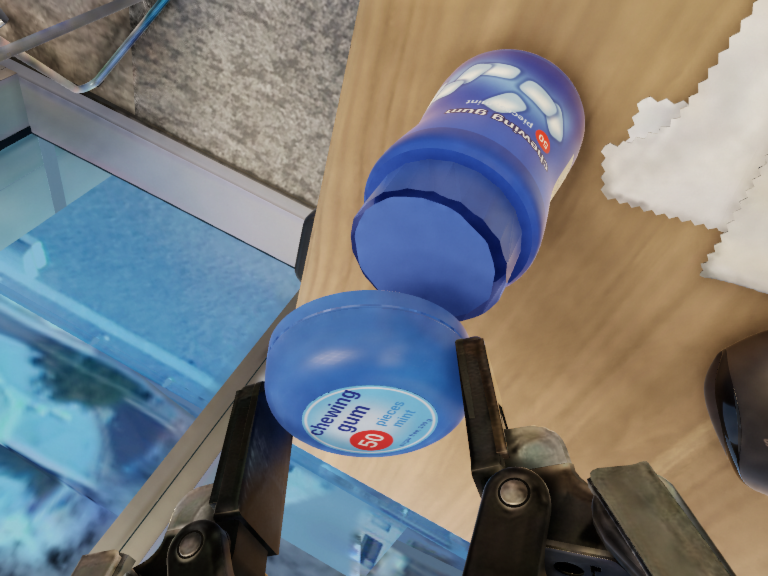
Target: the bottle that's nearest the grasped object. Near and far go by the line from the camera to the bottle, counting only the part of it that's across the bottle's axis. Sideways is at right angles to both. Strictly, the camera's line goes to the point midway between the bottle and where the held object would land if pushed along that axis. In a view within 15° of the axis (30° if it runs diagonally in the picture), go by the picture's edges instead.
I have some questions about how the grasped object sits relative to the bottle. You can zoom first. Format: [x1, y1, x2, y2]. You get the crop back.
[210, 90, 660, 540]
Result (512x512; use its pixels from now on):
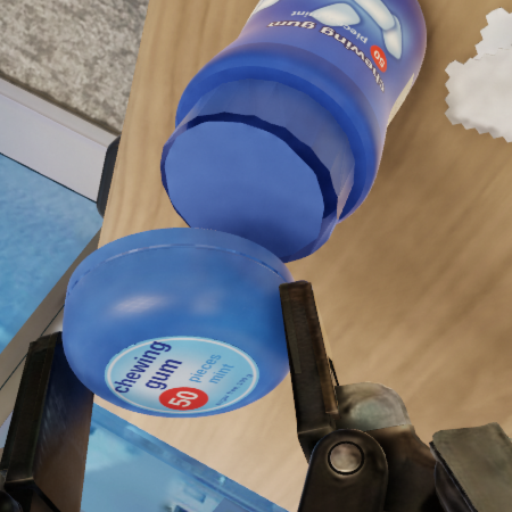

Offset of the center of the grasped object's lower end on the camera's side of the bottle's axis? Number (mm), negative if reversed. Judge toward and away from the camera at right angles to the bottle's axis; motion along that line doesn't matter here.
-14

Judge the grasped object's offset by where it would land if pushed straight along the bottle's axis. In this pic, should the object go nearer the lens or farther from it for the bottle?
Nearer

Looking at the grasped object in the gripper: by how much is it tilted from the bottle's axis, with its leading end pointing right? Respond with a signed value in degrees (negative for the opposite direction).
-24

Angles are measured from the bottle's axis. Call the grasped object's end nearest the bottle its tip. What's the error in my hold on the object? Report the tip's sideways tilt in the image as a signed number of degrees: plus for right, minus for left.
-24°
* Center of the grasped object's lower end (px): (182, 300)
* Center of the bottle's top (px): (240, 195)
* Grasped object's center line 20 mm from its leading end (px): (182, 374)
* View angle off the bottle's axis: 43 deg
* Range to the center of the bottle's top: 16.8 cm
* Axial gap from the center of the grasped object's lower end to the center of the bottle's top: 27 mm
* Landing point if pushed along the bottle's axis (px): (224, 230)
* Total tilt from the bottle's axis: 25 deg
